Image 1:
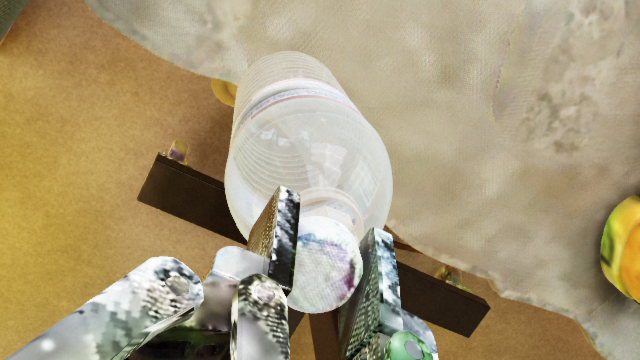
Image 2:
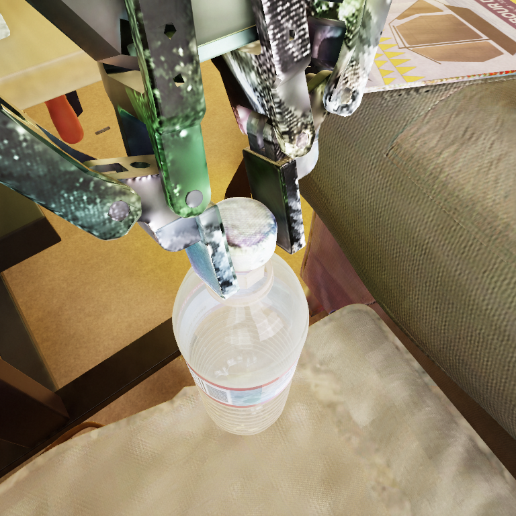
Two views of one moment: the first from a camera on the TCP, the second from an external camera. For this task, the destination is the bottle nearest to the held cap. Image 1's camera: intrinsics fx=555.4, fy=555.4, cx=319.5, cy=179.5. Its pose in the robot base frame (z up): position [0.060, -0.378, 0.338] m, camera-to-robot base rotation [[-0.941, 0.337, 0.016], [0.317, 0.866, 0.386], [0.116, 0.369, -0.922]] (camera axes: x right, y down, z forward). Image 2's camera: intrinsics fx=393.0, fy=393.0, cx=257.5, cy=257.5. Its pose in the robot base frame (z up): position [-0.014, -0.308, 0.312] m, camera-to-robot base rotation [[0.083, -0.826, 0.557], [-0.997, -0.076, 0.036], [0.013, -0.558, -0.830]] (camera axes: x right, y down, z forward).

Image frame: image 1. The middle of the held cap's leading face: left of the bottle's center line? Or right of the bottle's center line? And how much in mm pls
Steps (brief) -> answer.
Leading end at [313, 257], bottle at [326, 248]
Gap along the axis ≈ 2.8 mm
Pushed straight on, it lands at [312, 252]
Its miss has a component of 14.2 px left
Scale that way ≈ 3.32 px/mm
Offset = 14.2 / 3.32 = 4.3 mm
Answer: 4.3 mm left

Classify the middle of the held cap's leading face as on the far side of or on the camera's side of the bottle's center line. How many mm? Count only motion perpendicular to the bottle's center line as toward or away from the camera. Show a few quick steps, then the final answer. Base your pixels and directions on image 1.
Image 1: leading end at [313, 257], bottle at [326, 248]
Image 2: leading end at [239, 241], bottle at [237, 254]
Let g be the gap along the axis, d the offset away from image 1's camera, and s the offset to the right in image 1
s ≈ -4.3 mm
In image 1 it looks 1.5 mm out along the axis: 0.5 g + 0.87 d + 0.02 s = 1.5
In image 2 it looks 1.0 mm across the axis (right is positive): -0.96 d - 0.27 s = 1.0
Solving: g = 2.9 mm, d = 0.2 mm
Answer: 0.2 mm to the far side

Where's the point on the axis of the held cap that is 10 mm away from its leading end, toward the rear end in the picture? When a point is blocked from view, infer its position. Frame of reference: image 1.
[317, 274]

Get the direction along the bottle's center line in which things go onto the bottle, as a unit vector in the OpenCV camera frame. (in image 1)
[-0.12, -0.37, 0.92]

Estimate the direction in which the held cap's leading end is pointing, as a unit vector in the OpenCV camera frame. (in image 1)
[-0.11, -0.34, 0.93]

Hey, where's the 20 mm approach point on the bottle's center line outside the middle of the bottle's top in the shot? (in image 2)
[236, 220]

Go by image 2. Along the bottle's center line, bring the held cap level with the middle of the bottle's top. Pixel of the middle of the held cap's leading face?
[240, 245]
